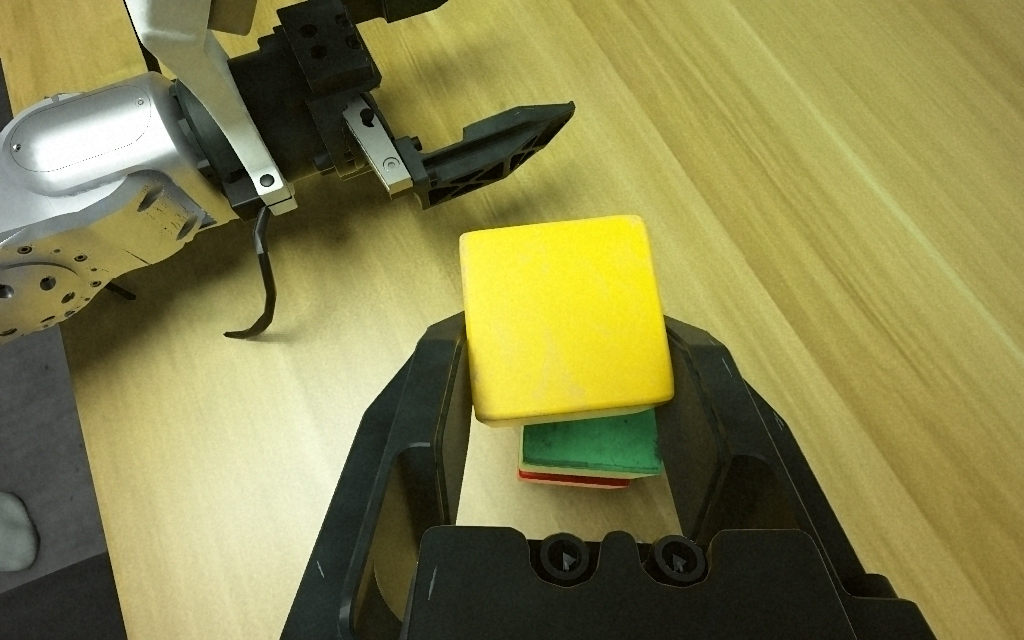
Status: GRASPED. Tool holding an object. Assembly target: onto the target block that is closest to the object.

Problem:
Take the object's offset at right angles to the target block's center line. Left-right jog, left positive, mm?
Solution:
-12.3 mm
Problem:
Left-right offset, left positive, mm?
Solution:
12.3 mm
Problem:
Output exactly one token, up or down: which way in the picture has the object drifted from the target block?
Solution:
up
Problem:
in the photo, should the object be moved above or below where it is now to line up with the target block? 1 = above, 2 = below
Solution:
2
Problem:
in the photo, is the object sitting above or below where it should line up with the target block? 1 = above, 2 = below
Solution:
1
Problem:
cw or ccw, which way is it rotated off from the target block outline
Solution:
ccw
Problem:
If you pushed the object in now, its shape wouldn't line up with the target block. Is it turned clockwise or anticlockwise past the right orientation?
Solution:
It's turned anticlockwise past it.
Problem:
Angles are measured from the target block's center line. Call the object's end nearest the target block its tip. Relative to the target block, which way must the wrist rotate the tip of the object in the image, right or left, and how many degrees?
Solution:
Left, 3 degrees
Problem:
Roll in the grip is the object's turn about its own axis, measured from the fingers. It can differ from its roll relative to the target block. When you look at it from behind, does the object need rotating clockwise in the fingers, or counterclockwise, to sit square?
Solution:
clockwise
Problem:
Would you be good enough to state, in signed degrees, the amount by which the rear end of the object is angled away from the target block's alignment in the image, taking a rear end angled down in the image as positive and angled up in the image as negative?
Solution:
+5°
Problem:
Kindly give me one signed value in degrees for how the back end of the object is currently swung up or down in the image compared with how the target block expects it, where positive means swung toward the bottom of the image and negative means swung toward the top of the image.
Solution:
+5°
